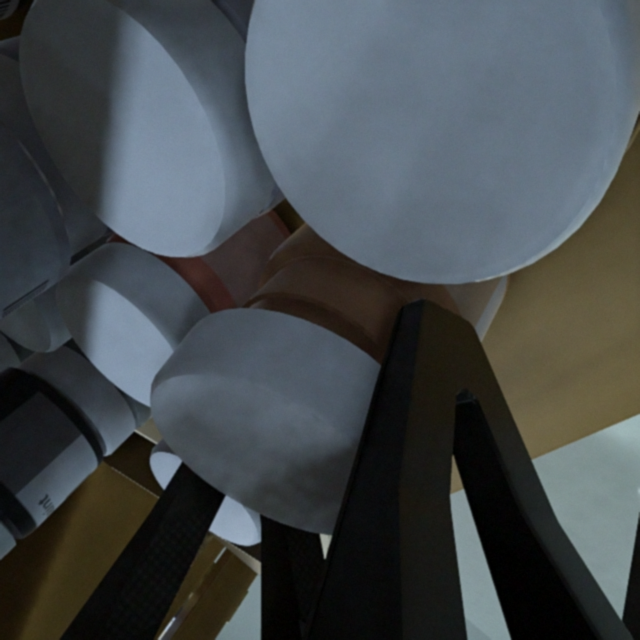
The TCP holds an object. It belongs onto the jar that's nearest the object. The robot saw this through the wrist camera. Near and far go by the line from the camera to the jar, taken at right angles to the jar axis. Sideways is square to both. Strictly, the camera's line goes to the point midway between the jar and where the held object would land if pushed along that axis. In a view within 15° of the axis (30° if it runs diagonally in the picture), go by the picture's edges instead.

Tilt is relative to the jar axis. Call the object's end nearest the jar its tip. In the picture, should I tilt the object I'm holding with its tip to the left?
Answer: No
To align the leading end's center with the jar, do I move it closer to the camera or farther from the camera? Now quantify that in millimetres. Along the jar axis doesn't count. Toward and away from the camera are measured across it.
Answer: farther, 2.1 mm
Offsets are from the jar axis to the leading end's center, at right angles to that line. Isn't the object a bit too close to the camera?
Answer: Yes
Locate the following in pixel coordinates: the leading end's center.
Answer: (298, 400)
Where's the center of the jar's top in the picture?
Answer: (318, 379)
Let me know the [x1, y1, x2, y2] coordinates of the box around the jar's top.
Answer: [233, 291, 415, 453]
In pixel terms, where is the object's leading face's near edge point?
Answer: (348, 335)
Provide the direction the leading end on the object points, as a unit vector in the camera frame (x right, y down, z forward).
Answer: [0.38, -0.67, 0.64]
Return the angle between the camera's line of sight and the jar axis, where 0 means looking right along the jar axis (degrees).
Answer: 56°
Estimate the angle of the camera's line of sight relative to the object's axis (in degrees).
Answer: 59°
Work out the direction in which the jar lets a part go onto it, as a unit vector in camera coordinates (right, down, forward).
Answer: [0.51, -0.59, 0.63]
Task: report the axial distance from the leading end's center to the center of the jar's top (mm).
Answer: 7.7 mm
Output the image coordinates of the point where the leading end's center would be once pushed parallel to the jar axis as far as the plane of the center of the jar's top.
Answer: (320, 373)
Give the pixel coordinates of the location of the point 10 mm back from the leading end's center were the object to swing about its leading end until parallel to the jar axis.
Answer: (267, 439)
